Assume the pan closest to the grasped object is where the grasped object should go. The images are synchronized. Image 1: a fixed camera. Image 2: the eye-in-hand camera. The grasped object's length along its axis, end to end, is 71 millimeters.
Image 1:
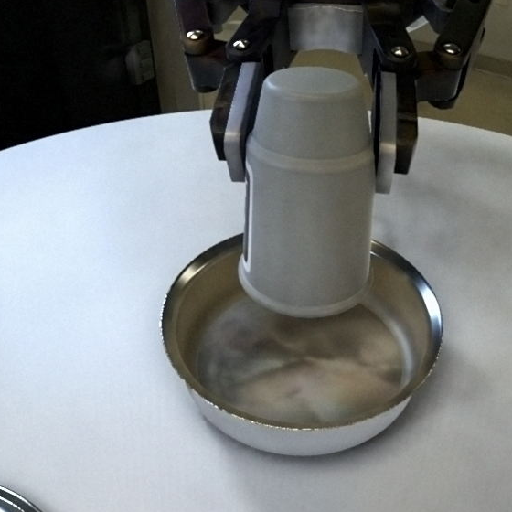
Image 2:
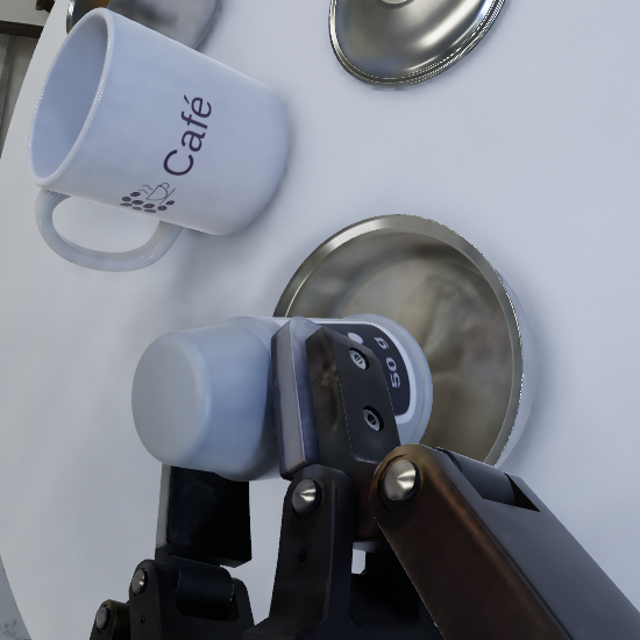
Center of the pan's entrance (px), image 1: (302, 308)
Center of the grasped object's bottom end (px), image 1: (305, 275)
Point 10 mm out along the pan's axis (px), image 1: (303, 287)
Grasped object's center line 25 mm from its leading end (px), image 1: (308, 214)
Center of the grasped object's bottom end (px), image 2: (366, 393)
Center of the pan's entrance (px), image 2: (371, 372)
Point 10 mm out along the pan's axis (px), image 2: (351, 371)
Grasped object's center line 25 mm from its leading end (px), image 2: (308, 396)
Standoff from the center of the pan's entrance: 8.4 mm
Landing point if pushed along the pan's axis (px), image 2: (383, 393)
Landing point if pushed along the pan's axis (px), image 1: (304, 292)
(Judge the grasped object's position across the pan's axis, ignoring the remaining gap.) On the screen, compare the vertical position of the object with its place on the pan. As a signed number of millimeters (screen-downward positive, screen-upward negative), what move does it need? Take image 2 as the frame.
-6.5 mm
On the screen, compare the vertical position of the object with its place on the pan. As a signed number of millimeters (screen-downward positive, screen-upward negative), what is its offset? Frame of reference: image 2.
+6.5 mm
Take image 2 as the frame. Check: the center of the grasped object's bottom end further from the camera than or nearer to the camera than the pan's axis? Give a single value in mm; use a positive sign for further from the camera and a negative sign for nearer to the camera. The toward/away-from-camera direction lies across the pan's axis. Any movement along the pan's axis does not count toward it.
-4.7
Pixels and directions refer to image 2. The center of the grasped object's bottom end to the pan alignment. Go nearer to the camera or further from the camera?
Further
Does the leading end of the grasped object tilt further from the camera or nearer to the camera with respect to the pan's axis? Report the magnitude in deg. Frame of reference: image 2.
0 degrees
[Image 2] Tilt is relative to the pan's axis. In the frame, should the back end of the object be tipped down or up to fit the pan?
up
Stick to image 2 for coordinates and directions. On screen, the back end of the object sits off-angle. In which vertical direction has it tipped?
Down
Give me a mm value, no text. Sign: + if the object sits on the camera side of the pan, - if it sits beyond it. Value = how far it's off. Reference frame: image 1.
-7.9
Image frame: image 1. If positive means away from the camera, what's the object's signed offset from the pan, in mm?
+7.9 mm
